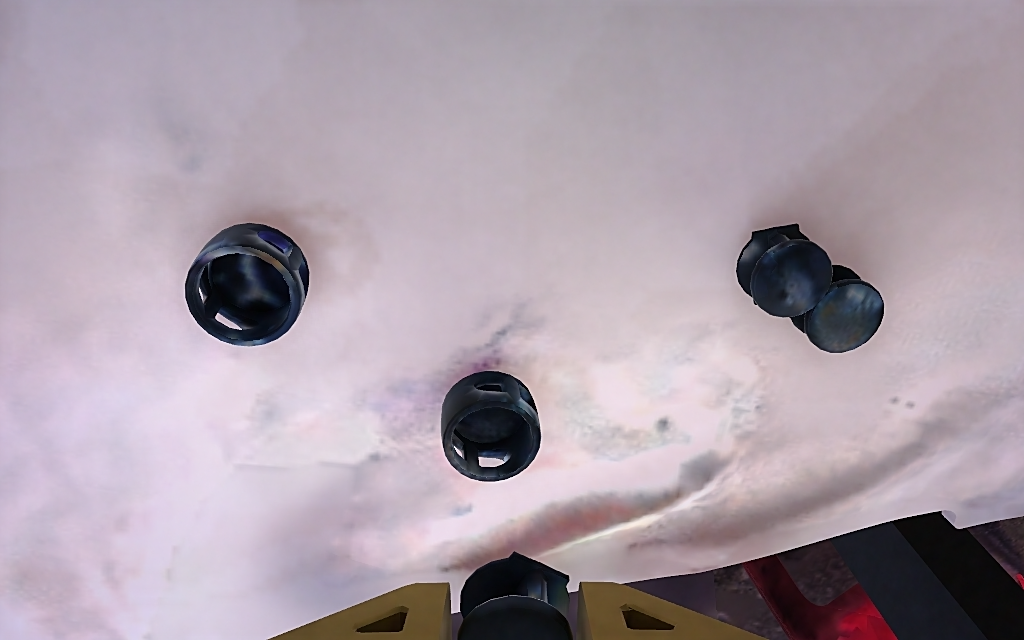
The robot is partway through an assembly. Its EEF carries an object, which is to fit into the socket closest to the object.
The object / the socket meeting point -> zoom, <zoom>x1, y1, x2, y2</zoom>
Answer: <zoom>320, 280, 680, 640</zoom>
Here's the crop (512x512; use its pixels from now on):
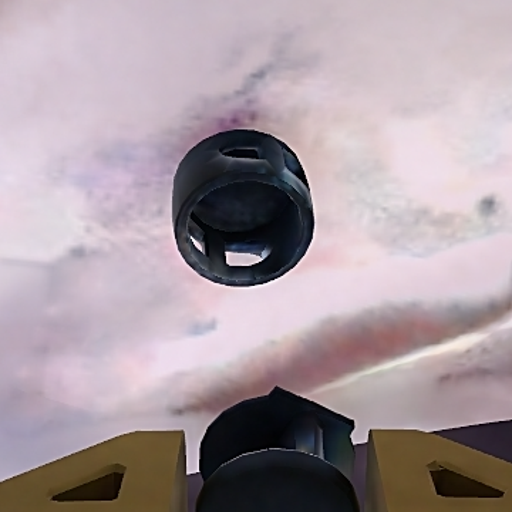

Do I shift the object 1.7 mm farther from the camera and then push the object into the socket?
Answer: No. Tilt the object's tail end 5.2° right and 2.1° farther from the camera, pivoting on its leading end. Then make that move, and push it straight in.

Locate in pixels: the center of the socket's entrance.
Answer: (245, 232)

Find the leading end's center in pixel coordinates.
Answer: (276, 454)

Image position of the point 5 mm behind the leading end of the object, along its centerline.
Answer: (277, 499)

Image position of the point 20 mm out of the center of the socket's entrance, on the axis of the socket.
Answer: (260, 348)

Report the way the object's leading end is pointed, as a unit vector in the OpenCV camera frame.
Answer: [0.00, -0.41, 0.91]

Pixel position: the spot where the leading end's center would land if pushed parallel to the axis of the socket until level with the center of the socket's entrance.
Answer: (245, 219)

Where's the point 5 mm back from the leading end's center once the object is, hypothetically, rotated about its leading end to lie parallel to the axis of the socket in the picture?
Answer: (283, 500)
